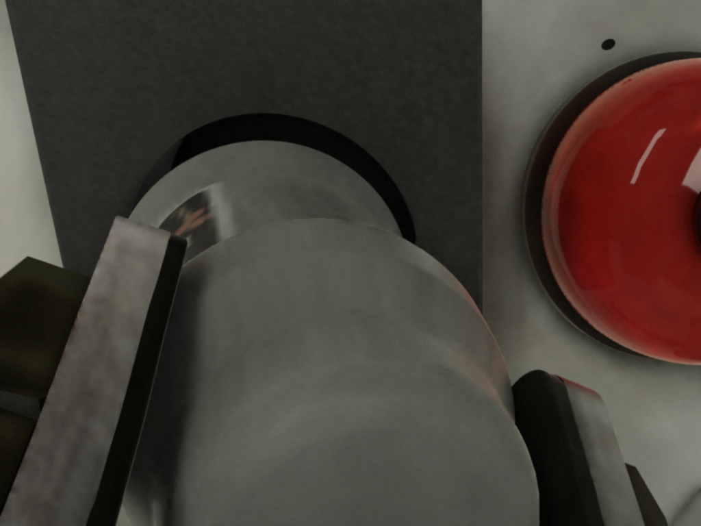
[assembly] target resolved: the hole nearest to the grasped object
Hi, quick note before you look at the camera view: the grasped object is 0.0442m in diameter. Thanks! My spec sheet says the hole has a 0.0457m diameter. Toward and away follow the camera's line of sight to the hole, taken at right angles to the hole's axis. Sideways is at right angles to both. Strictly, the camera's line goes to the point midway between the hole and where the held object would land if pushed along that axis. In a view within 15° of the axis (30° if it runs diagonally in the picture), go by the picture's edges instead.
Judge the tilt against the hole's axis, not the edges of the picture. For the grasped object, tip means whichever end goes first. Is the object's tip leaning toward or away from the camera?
It's leaning away from the camera.
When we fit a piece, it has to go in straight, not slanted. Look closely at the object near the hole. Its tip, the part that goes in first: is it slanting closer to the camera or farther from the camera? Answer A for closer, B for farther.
B
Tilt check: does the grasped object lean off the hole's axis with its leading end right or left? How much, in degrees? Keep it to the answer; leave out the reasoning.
Left, 12°
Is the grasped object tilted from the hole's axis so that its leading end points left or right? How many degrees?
Left, 12°
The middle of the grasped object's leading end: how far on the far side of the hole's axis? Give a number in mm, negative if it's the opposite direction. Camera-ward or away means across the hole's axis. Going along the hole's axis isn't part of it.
2
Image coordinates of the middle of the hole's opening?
(271, 256)
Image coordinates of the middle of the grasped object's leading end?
(263, 287)
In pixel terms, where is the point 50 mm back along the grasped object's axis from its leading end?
(319, 433)
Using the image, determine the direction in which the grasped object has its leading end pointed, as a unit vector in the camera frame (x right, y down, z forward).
[-0.20, -0.24, 0.95]
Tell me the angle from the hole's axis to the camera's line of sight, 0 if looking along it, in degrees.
25°
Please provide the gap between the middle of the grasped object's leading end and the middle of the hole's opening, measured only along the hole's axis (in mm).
7 mm
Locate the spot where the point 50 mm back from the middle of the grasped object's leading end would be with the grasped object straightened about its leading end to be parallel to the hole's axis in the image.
(168, 510)
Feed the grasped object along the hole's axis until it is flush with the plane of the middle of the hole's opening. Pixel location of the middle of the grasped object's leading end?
(271, 268)
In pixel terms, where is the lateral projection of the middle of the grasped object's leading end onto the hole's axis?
(263, 276)
